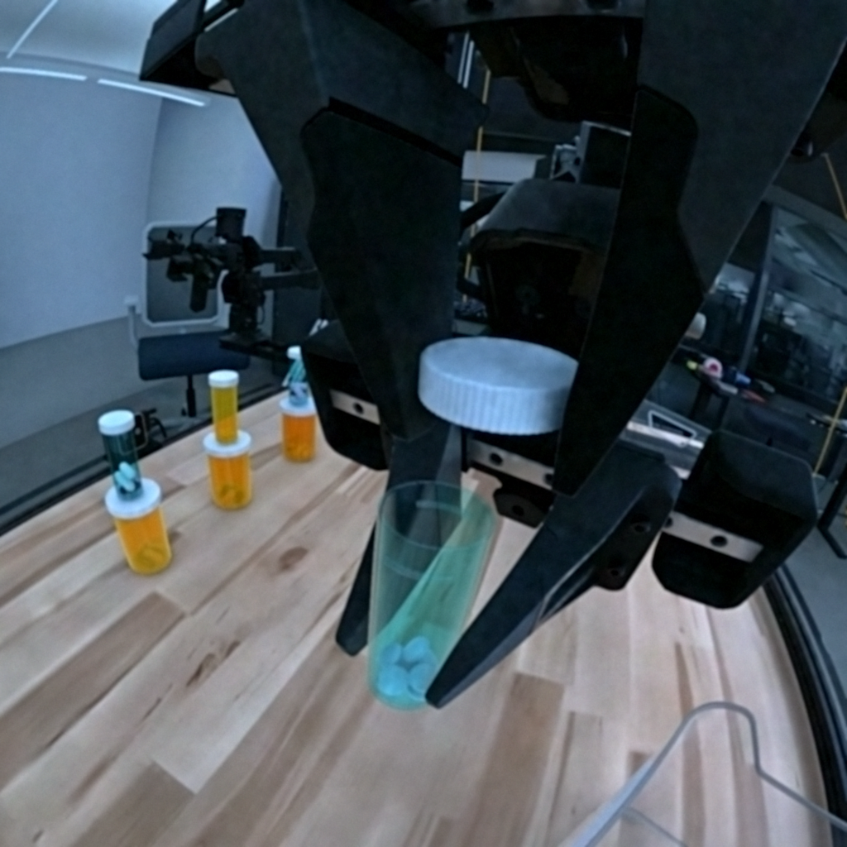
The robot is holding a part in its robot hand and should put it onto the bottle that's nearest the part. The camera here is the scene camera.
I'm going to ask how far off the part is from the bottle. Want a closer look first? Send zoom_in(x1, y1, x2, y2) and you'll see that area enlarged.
zoom_in(300, 290, 670, 660)
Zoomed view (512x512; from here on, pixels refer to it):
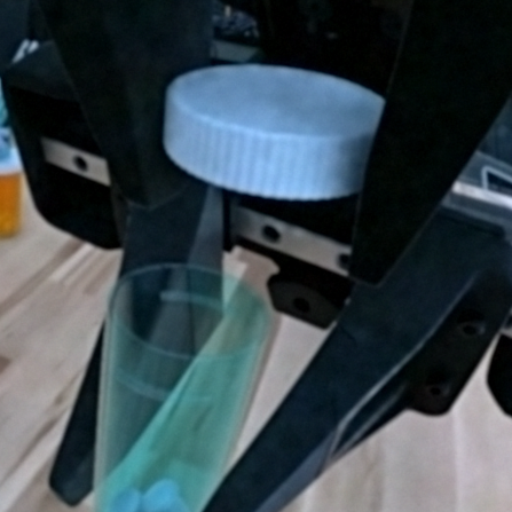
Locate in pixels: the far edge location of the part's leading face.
(277, 112)
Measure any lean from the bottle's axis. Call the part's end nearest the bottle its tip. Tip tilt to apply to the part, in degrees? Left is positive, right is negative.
+5°
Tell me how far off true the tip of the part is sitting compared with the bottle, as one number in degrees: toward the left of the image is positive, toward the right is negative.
-5°
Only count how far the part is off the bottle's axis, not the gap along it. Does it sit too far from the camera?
No.
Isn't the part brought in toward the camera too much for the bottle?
Yes
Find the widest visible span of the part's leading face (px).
223
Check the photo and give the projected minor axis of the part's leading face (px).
87
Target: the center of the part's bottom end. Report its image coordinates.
(275, 148)
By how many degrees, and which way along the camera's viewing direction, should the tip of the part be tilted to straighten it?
4° toward the camera
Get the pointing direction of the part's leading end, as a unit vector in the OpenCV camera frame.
[-0.04, 0.89, 0.45]
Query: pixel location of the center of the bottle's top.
(190, 305)
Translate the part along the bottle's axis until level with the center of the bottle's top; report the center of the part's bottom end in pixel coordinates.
(236, 318)
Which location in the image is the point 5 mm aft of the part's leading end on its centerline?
(280, 107)
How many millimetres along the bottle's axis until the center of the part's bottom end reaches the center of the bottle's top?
24.8 mm
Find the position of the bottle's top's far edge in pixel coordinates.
(201, 264)
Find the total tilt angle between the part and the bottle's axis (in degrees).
7
